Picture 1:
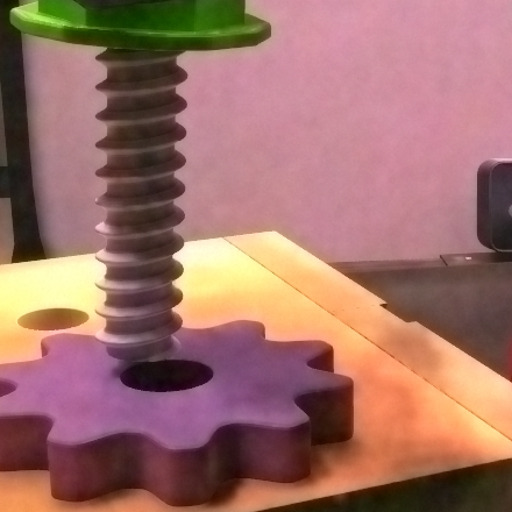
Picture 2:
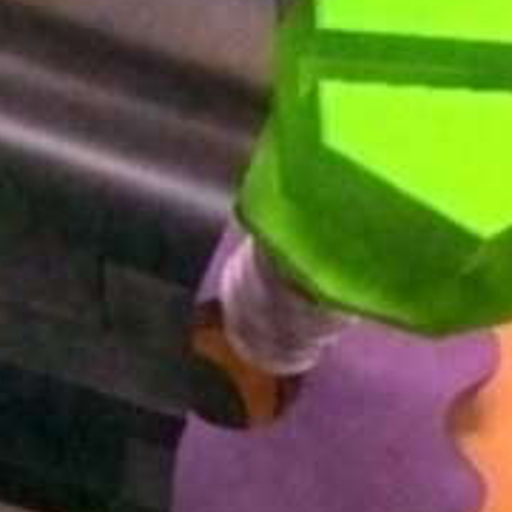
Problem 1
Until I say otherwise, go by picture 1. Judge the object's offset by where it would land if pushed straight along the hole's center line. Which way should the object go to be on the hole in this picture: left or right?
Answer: right

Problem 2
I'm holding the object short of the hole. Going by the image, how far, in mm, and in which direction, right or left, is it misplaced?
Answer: 3.3 mm, left

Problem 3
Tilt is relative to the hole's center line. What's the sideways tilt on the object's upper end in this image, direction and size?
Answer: Right, 4°

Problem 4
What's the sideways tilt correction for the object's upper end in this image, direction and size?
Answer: Left, 4°

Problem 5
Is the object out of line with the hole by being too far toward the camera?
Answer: No
